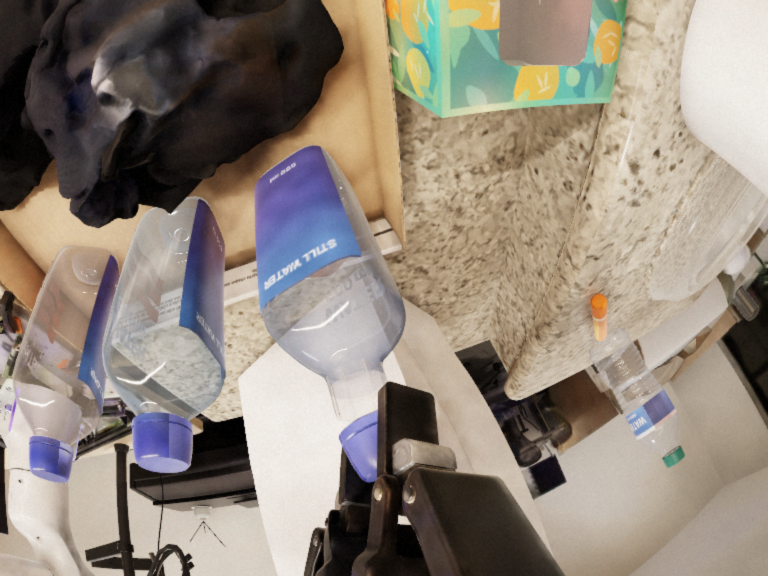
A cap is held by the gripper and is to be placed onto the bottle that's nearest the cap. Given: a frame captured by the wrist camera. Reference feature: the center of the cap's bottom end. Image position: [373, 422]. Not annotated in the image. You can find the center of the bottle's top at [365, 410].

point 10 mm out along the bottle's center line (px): [372, 432]
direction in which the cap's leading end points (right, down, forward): [-0.40, -0.70, 0.58]
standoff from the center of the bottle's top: 5.8 mm
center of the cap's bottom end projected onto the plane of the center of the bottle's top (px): [370, 410]

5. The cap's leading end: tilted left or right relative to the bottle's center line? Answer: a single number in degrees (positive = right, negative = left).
-7

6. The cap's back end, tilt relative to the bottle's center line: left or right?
right

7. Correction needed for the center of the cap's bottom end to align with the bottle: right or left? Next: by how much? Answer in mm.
1.9 mm left

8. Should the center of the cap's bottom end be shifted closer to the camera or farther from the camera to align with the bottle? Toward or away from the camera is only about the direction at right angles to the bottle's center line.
closer

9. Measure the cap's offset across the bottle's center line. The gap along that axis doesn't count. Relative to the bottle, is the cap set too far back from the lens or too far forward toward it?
Too far back from the lens, 2.0 mm.
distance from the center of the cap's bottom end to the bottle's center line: 2.8 mm
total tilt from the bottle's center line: 7°
